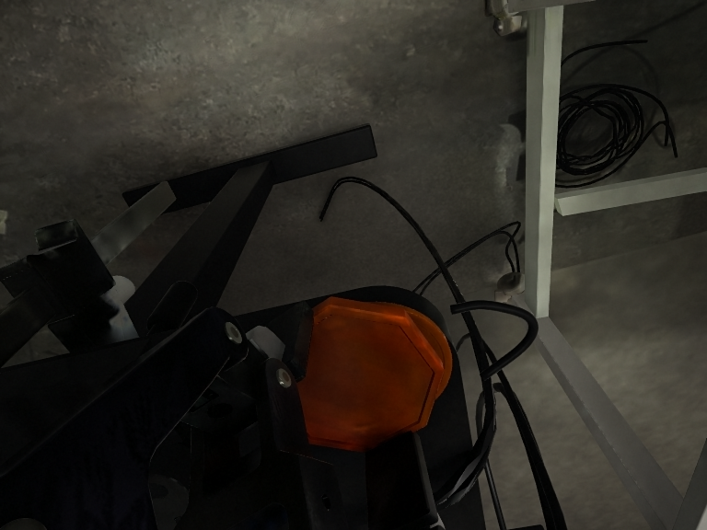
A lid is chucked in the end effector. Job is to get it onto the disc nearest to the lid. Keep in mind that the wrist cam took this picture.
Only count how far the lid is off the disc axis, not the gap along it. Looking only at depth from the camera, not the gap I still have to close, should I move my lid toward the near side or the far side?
Toward the far side.

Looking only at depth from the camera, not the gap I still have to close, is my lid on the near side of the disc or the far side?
It's on the near side.
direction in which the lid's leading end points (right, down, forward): [0.03, -0.39, 0.92]
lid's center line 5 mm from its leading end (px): (351, 383)
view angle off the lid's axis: 38°
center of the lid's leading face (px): (352, 374)

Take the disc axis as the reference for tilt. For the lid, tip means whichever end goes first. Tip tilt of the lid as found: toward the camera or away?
As found, the tip is tilted 7° away from the camera.

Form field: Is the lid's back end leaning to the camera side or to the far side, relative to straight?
The back end leans 7° to the camera side.
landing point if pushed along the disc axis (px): (351, 358)
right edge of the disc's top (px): (452, 367)
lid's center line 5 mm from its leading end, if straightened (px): (352, 384)
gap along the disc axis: 8.4 mm
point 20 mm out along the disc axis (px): (374, 412)

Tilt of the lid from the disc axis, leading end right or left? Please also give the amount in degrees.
right, 3°

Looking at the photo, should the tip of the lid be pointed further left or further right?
It should be pointed further left.
